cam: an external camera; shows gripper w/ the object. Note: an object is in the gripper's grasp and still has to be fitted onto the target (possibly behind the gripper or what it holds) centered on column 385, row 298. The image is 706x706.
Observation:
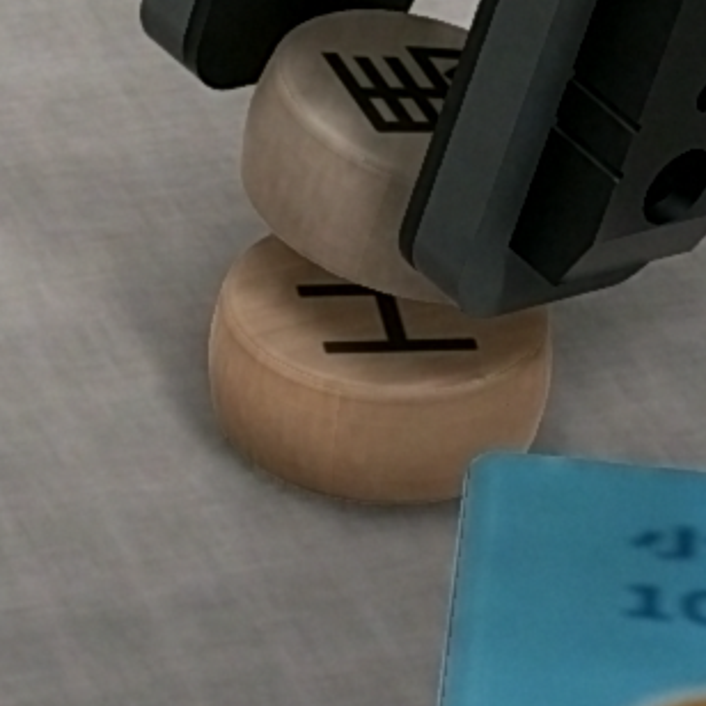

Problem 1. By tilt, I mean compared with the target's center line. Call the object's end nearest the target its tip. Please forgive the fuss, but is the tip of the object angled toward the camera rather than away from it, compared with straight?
Yes
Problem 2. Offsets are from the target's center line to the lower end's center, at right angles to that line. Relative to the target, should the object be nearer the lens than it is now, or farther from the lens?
Nearer
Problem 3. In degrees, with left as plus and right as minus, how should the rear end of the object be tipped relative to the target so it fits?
+12°
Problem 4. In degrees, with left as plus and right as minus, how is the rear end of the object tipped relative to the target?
-12°
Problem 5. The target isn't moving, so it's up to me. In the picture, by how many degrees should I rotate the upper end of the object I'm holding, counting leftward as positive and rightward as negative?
12°
